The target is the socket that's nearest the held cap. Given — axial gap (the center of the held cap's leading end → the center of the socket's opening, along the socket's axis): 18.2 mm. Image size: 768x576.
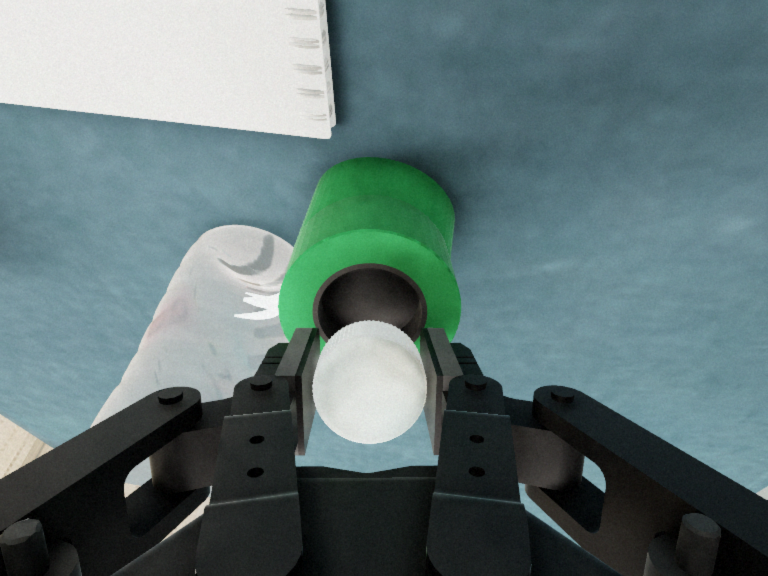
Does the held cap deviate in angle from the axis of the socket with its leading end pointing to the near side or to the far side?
far side

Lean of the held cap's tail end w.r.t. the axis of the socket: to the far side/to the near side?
near side

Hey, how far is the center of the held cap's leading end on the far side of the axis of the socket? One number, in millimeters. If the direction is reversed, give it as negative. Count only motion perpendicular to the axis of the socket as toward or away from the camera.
+9.4

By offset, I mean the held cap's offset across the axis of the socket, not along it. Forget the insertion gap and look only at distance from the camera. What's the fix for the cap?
Move it toward the camera.
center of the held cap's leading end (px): x=370, y=371
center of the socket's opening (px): x=369, y=314
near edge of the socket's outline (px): x=370, y=268
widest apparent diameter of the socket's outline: 104 px
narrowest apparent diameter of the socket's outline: 87 px
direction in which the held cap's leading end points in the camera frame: [-0.02, -0.15, 0.99]
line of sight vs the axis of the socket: 33 degrees
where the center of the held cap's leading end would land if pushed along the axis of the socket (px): x=370, y=337
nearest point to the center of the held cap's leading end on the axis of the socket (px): x=369, y=346
